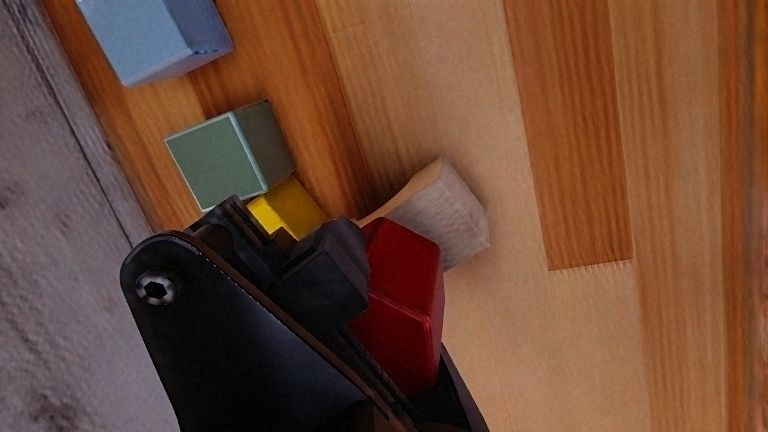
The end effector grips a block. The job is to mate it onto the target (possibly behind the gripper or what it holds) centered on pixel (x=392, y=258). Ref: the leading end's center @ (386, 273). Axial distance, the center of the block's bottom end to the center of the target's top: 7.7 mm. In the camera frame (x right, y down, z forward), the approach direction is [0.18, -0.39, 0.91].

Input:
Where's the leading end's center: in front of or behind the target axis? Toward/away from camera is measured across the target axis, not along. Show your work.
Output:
Leading end at (386, 273), target at (392, 258)
Gap along the axis ≈ 7.7 mm
Pushed straight on, it lands at (390, 262)
Its miss has a component of 4.6 px away from the viewer
Scale that way ≈ 2.47 px/mm
Offset = 4.6 / 2.47 = 1.9 mm
Final answer: behind
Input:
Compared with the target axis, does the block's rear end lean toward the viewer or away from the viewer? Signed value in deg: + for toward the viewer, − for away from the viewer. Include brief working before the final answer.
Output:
Leading end at (386, 273)
30 mm back along its center line: (368, 327)
If it were straight, that would be at (368, 328)
The difference has a component of 1.3 px toward the viewer
At about 2.91 px/mm, that's 1.3 / 2.91 = 0.4 mm
Its rear end leans asin(0.4 / 30) = 1° that way, so its leading end points away from the viewer
Final answer: 1
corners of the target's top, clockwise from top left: (303, 268), (438, 177), (491, 246), (353, 325)
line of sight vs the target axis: 30°
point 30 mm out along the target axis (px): (375, 307)
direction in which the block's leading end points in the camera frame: [0.18, -0.37, 0.91]
